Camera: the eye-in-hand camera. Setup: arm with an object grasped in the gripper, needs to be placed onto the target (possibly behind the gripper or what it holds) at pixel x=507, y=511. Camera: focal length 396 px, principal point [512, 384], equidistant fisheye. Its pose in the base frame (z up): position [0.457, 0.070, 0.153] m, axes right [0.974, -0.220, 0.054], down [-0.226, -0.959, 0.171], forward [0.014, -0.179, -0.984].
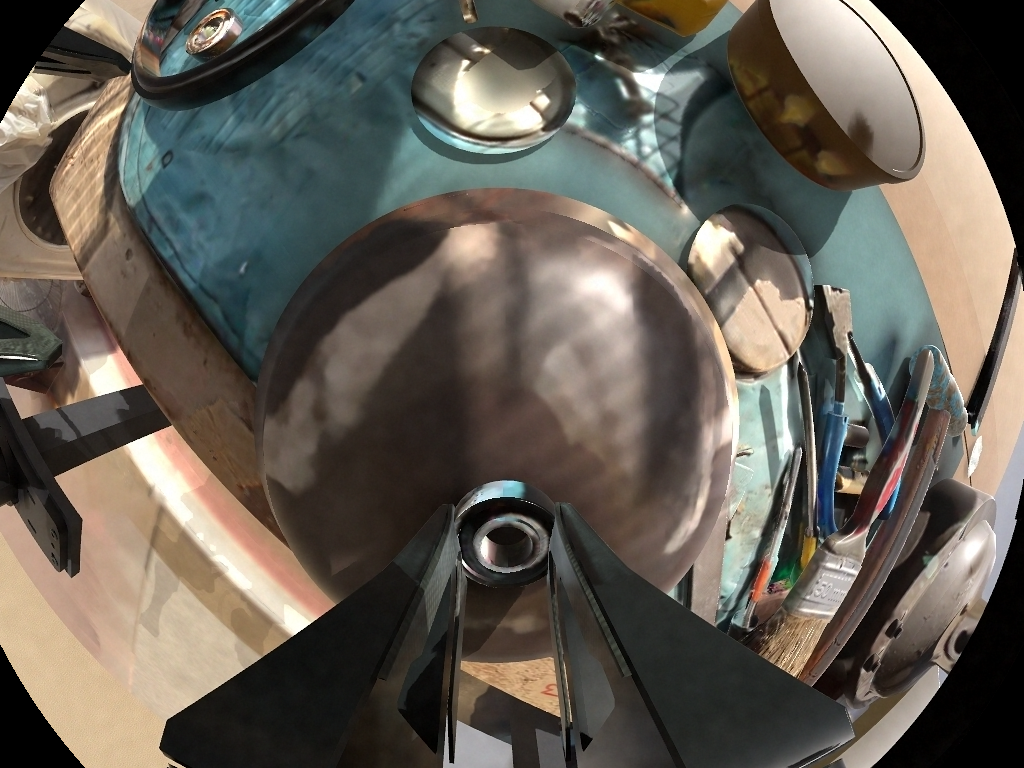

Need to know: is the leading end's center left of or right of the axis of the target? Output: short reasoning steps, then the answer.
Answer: Leading end at [506, 526], target at [507, 511]
Gap along the axis ≈ 6.4 mm
Pushed straight on, it lands at [505, 515]
Its miss has a component of 2.3 px left
Scale that way ≈ 3.69 px/mm
Offset = 2.3 / 3.69 = 0.6 mm
Answer: Left
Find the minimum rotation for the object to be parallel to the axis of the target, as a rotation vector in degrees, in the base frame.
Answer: [-3, 2, 0]
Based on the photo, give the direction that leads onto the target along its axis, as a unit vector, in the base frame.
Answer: [0.00, 0.00, -1.00]
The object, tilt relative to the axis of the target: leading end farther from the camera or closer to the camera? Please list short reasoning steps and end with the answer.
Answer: Leading end at [506, 526]
10 mm back along its center line: [506, 550]
If it were straight, that would be at [507, 547]
The difference has a component of 2.1 px farther from the camera
At about 3.44 px/mm, that's 2.1 / 3.44 = 0.6 mm
Its rear end leans asin(0.6 / 10) = 3° that way, so its leading end points closer to the camera
Answer: Closer
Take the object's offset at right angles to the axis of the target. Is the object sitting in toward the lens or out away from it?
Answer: out
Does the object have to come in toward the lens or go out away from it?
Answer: in
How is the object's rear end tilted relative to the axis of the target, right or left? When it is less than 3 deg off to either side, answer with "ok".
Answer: ok
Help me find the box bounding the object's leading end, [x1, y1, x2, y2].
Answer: [451, 479, 559, 567]
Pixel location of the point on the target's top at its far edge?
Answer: [515, 613]
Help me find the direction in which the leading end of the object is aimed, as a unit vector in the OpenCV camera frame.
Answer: [-0.03, -0.23, 0.97]
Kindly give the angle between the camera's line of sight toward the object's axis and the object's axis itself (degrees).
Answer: 34 deg
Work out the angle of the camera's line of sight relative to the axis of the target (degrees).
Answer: 28 deg
